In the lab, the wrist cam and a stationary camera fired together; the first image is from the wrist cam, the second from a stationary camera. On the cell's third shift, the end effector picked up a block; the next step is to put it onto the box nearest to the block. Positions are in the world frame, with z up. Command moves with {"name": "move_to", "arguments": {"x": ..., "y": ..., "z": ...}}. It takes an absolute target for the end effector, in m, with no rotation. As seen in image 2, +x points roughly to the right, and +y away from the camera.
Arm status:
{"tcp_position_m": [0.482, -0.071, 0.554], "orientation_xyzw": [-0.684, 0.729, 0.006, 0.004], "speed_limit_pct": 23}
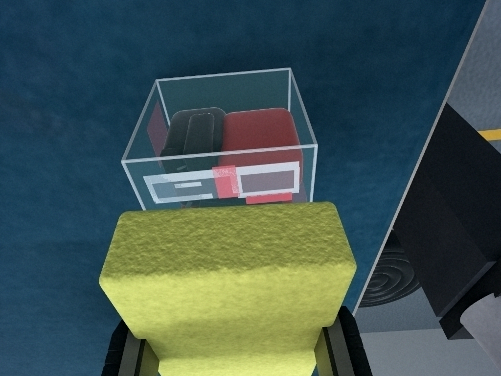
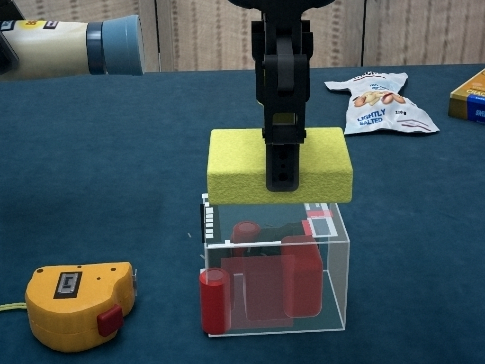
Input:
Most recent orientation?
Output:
[-0.684, 0.729, 0.006, 0.004]
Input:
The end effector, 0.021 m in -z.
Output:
{"name": "move_to", "arguments": {"x": 0.482, "y": -0.071, "z": 0.533}}
